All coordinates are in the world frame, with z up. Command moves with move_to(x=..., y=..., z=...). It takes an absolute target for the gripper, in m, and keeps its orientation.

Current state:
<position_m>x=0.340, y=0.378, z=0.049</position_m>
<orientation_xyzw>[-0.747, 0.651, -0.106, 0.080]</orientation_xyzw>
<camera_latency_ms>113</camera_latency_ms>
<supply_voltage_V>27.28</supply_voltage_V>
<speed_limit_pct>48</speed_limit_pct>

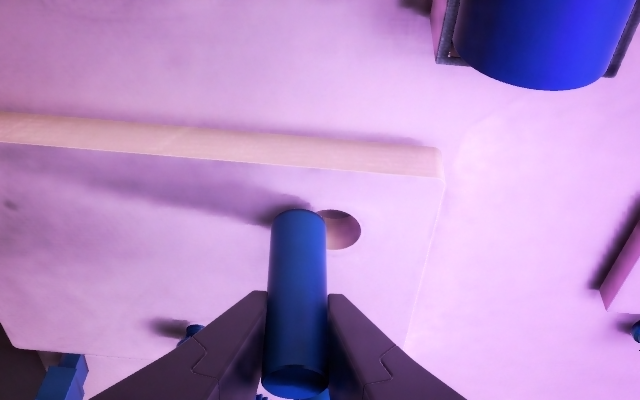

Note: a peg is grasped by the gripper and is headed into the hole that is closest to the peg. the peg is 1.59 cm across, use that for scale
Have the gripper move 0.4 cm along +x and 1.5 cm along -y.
move_to(x=0.344, y=0.363, z=0.049)

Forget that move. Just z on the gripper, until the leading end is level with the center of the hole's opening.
move_to(x=0.340, y=0.378, z=0.045)

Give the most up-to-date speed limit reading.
48%
